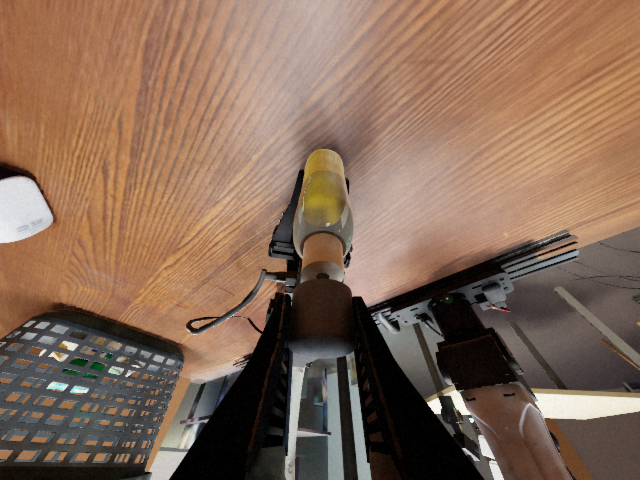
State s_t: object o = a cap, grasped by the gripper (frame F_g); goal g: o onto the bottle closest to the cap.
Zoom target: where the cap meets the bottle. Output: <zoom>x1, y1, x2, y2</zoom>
<zoom>240, 190, 410, 360</zoom>
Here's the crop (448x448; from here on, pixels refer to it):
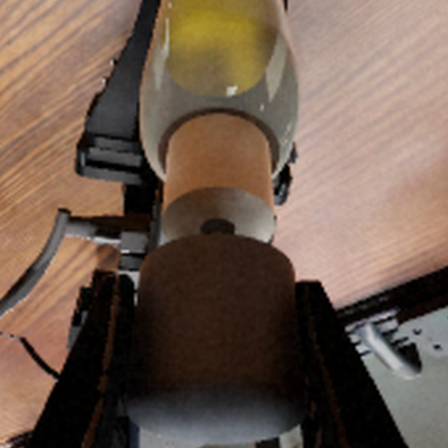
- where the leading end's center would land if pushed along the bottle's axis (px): (217, 227)
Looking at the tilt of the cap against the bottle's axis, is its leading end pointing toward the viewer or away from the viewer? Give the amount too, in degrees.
toward, 3°
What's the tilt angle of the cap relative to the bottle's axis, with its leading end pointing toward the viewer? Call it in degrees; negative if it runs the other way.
3
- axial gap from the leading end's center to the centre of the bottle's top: 13.4 mm
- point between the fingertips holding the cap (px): (217, 296)
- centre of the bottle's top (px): (218, 229)
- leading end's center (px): (217, 278)
